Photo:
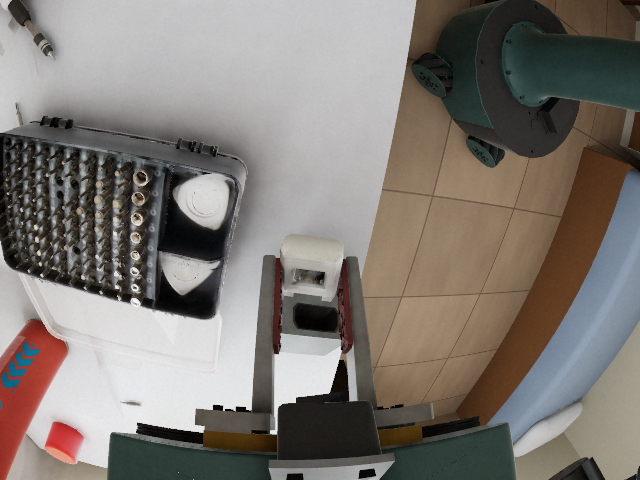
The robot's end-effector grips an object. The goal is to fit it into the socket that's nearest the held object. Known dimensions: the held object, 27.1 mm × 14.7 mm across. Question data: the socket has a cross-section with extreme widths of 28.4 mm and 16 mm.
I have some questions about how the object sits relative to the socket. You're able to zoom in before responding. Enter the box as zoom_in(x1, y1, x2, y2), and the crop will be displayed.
zoom_in(210, 190, 420, 400)
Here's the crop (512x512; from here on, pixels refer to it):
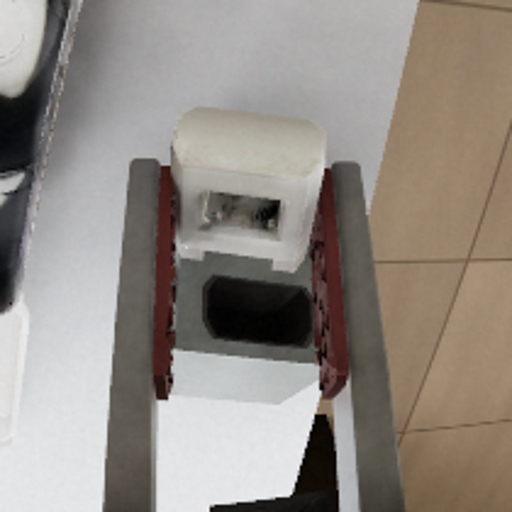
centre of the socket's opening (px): [260, 312]
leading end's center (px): [240, 246]
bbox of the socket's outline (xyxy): [207, 278, 311, 345]
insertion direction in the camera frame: [-0.35, 0.54, 0.77]
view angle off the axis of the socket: 28°
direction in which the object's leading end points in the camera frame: [-0.07, 0.68, 0.73]
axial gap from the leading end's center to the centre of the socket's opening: 38 mm
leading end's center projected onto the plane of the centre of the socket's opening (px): [192, 305]
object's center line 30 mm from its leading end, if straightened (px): [294, 177]
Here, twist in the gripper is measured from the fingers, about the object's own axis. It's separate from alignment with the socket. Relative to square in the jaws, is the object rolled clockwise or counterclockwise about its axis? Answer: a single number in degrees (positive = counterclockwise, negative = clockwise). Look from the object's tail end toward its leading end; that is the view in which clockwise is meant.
-9
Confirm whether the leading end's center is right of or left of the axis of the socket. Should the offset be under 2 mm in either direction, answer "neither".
left
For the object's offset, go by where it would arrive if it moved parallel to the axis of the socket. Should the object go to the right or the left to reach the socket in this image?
The right
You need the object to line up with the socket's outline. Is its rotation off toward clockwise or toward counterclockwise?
It's off toward clockwise.
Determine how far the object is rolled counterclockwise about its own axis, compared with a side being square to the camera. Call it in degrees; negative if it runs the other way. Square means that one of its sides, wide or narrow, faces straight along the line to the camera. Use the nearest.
-3
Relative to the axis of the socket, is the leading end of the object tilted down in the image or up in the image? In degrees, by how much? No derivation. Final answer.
down, 8°
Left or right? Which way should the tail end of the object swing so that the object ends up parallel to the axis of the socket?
right
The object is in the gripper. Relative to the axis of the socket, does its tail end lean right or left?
left
